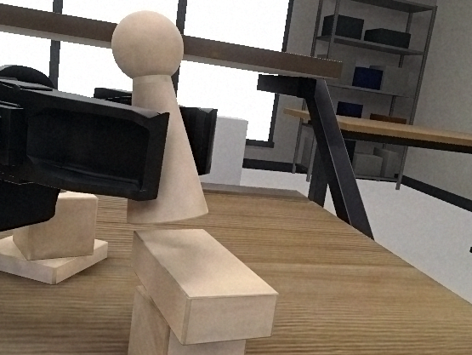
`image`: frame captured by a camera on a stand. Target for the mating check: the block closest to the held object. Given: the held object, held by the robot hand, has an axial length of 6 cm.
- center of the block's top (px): (198, 257)
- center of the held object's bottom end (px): (168, 217)
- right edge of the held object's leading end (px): (208, 213)
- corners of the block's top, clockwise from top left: (132, 229), (204, 229), (280, 292), (189, 299)
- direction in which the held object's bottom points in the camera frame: [0.10, 0.99, 0.11]
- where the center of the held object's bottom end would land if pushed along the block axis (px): (162, 265)
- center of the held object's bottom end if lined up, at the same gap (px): (203, 212)
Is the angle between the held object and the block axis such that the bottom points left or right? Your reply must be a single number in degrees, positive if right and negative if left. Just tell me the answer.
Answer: 13.2
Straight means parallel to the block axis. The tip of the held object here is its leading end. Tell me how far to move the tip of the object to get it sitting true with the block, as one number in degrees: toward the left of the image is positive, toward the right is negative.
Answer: 13.2°
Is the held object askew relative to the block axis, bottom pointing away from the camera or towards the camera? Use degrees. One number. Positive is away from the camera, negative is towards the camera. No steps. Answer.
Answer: -7.5
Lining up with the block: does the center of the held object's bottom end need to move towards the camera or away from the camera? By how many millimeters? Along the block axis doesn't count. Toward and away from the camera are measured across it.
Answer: 10.5 mm away
